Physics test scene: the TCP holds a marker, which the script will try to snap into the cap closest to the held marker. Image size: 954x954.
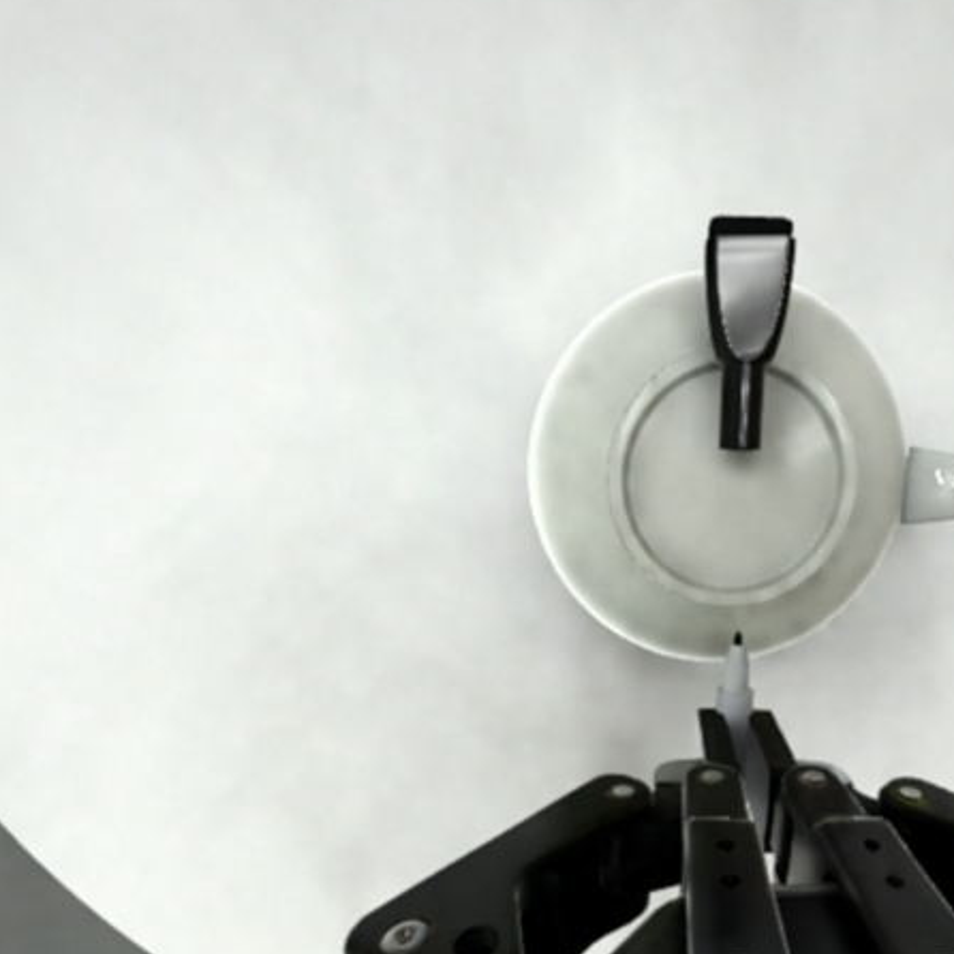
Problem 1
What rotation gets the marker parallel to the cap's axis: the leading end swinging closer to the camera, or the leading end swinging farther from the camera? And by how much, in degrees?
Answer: 4 degrees closer
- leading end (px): [738, 629]
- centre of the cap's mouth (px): [739, 450]
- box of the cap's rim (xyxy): [723, 449, 755, 450]
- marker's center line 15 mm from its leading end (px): [735, 685]
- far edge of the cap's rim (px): [739, 450]
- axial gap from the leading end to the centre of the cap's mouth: 44.2 mm
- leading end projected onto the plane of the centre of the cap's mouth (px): [747, 450]
